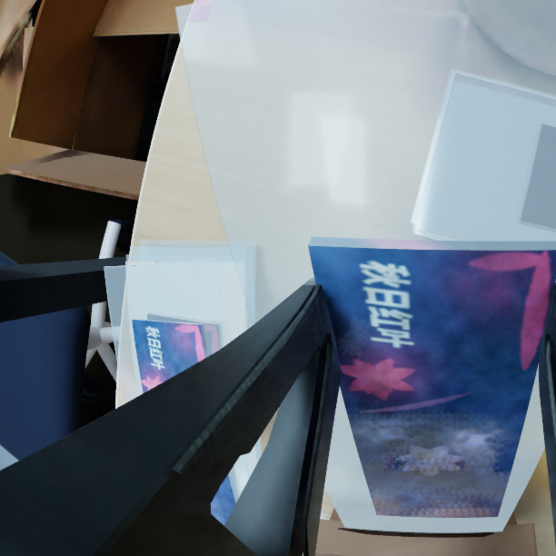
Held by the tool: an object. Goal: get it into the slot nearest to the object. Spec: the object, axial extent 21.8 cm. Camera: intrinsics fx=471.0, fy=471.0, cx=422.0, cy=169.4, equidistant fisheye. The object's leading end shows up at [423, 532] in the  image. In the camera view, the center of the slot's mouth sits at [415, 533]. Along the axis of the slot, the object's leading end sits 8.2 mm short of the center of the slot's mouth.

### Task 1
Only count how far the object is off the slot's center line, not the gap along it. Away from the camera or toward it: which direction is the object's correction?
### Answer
Away from the camera.
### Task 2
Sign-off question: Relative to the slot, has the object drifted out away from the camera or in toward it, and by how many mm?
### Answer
In toward the camera, 1.9 mm
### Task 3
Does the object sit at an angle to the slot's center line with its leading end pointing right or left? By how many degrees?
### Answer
0°
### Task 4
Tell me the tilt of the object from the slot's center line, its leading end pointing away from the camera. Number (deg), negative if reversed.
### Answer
0
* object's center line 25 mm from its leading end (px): [423, 515]
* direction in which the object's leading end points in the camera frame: [0.00, 0.88, 0.48]
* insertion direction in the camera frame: [0.00, 0.88, 0.47]
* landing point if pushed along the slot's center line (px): [423, 537]
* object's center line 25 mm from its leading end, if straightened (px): [423, 514]
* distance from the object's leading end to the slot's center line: 4.0 mm
